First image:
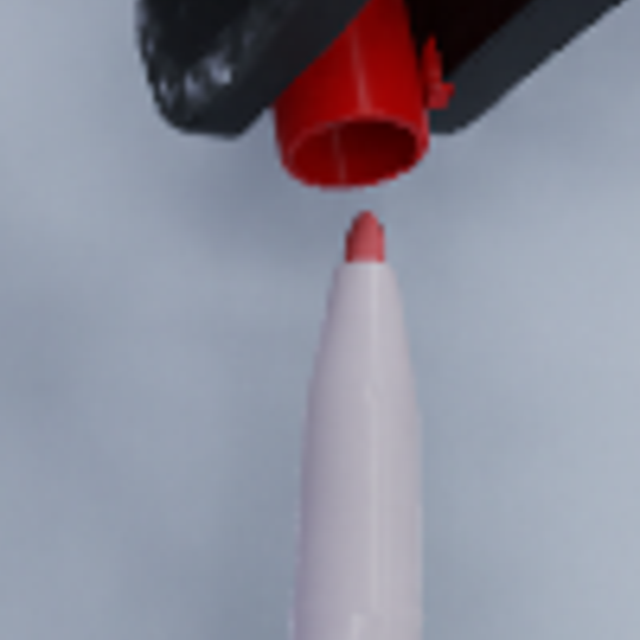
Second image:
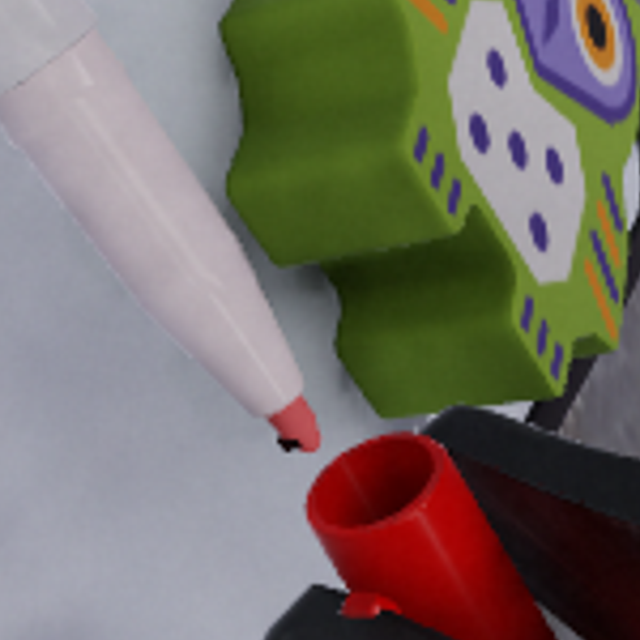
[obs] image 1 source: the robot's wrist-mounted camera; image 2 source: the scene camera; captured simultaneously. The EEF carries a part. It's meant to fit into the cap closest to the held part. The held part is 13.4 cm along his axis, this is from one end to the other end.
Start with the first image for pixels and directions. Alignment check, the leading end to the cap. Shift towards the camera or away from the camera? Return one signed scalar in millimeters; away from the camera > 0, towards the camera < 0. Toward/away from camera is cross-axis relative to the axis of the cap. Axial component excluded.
-2.8

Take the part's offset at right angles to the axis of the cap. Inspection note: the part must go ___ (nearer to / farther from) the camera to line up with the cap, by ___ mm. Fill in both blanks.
Nearer to, 2.8 mm

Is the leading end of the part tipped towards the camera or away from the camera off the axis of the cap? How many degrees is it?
towards, 12.3°

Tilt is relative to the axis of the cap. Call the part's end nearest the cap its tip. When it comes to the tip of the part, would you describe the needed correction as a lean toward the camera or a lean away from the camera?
Away
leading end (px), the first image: [366, 212]
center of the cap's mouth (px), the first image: [355, 153]
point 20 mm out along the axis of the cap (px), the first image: [399, 400]
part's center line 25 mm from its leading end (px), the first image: [358, 551]
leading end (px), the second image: [313, 451]
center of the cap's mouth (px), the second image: [373, 482]
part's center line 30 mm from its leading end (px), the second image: [60, 98]
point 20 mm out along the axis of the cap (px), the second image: [238, 256]
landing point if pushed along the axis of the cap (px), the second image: [337, 489]
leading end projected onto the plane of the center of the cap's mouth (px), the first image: [359, 172]

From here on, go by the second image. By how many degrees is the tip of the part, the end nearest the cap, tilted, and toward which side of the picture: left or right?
4.6° to the right
